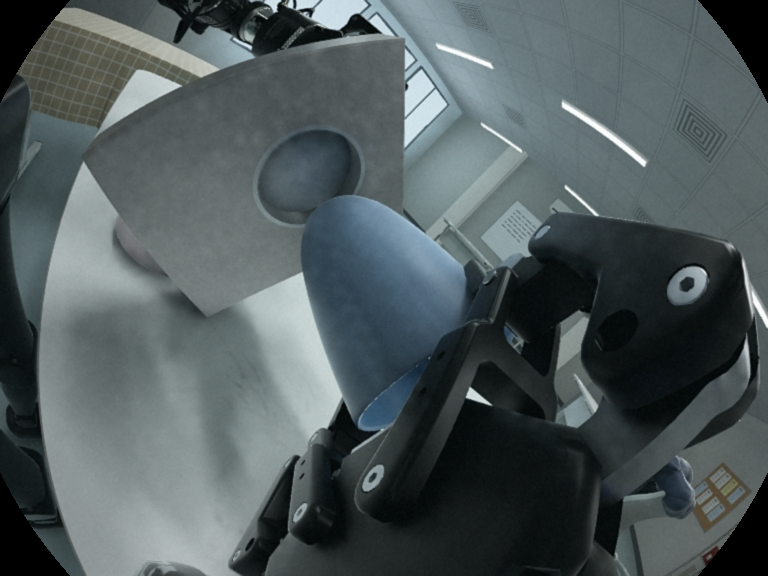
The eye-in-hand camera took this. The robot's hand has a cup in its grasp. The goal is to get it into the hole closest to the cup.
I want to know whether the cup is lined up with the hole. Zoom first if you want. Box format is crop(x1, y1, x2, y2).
crop(130, 80, 460, 410)
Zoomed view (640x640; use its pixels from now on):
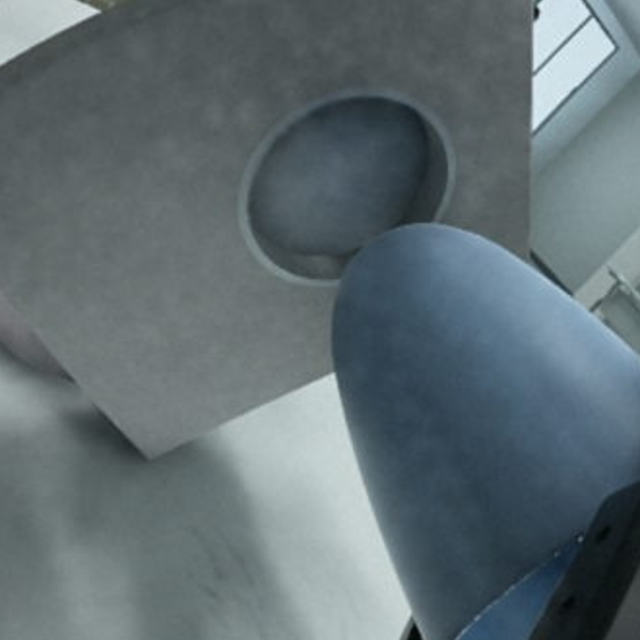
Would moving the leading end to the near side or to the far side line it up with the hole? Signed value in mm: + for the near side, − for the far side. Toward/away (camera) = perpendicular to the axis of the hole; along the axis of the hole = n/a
32.1
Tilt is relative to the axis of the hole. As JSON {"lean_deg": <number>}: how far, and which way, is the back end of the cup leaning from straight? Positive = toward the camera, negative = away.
{"lean_deg": 5.0}
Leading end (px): [407, 288]
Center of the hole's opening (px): [351, 195]
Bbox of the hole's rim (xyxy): [247, 96, 447, 280]
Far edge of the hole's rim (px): [393, 259]
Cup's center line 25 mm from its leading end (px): [438, 336]
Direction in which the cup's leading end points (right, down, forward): [-0.46, -0.68, 0.57]
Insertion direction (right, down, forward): [-0.48, -0.72, 0.50]
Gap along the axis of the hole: 13.6 mm
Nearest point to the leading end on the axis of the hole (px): [367, 218]
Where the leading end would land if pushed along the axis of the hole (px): [391, 263]
